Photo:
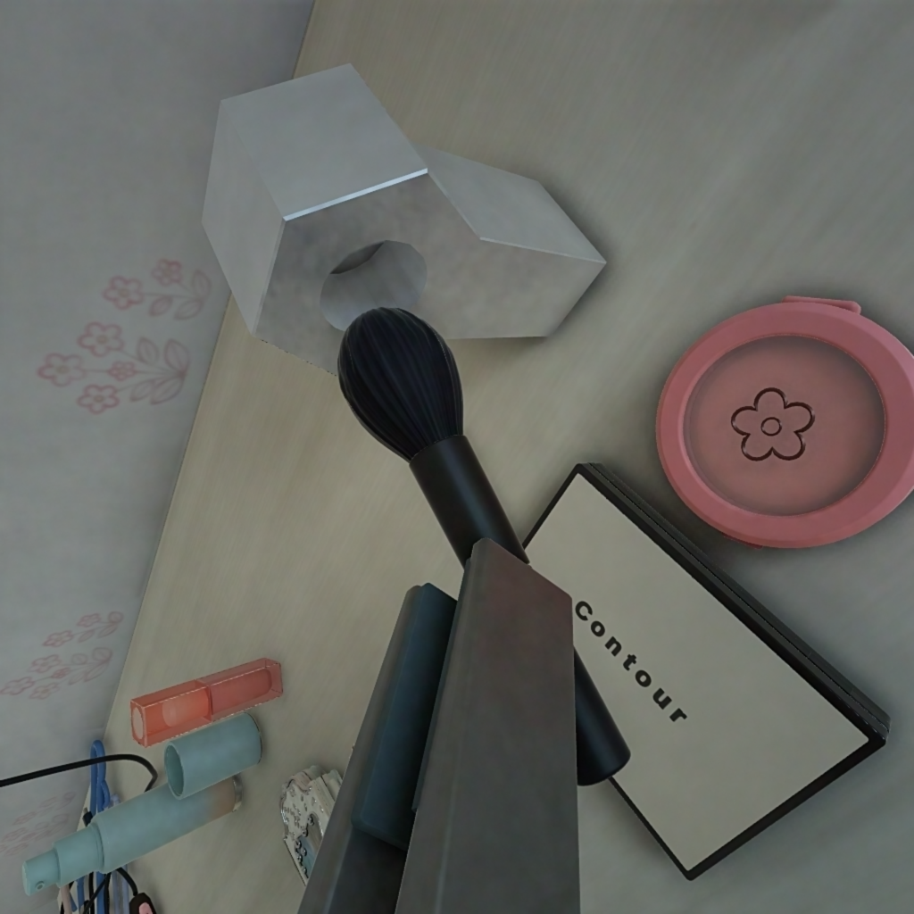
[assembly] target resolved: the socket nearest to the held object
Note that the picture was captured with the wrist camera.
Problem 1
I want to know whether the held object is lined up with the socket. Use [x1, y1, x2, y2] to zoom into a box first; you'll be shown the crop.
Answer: [240, 120, 650, 530]
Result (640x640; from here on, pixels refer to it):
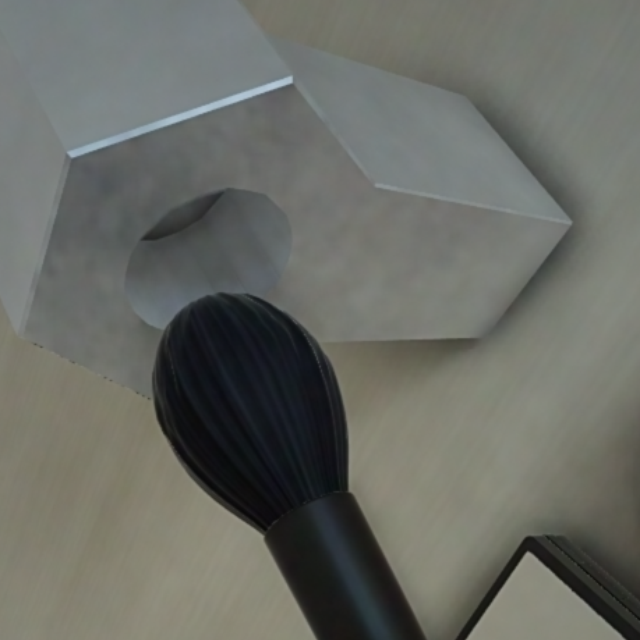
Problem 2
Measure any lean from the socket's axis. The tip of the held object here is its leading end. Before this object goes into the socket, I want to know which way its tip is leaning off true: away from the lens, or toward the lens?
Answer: Toward the lens
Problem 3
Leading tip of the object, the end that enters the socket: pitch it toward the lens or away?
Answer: Away
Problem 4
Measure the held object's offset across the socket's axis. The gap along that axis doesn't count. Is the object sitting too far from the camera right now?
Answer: Yes
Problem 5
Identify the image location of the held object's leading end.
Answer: (201, 311)
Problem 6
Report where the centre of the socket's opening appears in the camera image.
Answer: (211, 265)
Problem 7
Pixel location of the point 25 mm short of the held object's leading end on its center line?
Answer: (269, 443)
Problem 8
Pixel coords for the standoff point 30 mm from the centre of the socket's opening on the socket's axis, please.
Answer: (296, 409)
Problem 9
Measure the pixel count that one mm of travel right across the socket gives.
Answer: 6.4
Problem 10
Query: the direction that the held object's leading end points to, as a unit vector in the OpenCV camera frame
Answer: [-0.45, -0.85, 0.28]
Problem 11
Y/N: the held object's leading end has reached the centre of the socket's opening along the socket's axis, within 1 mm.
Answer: no
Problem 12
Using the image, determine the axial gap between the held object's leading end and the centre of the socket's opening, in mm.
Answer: 4.9
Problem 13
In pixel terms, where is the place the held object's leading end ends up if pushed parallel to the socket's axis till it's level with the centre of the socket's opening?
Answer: (188, 289)
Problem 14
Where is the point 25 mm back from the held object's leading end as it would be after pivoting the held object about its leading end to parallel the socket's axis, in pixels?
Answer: (269, 432)
